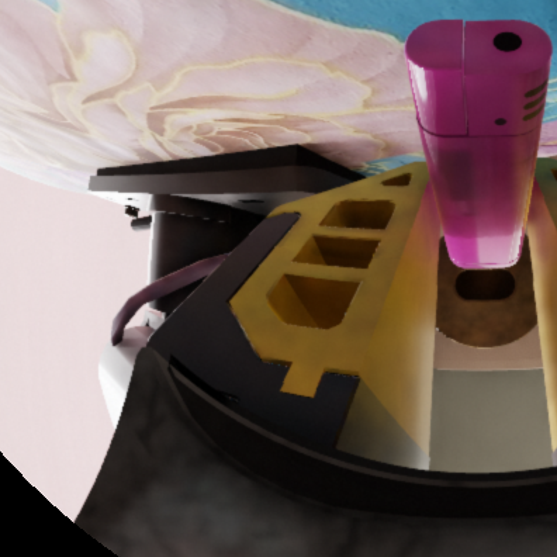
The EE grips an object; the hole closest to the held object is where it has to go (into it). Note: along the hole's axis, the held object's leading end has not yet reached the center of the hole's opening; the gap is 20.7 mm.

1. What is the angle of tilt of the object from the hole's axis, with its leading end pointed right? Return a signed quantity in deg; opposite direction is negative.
1
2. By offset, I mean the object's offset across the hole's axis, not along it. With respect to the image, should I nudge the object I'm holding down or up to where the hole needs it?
down
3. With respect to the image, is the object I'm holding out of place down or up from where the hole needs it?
up
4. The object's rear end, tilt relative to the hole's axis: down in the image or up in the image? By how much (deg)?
Up, 16 deg
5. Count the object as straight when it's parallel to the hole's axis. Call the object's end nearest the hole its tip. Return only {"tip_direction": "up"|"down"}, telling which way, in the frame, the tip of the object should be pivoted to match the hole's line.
{"tip_direction": "up"}
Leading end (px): [485, 252]
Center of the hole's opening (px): [485, 285]
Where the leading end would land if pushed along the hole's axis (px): [485, 255]
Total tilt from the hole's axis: 16 deg
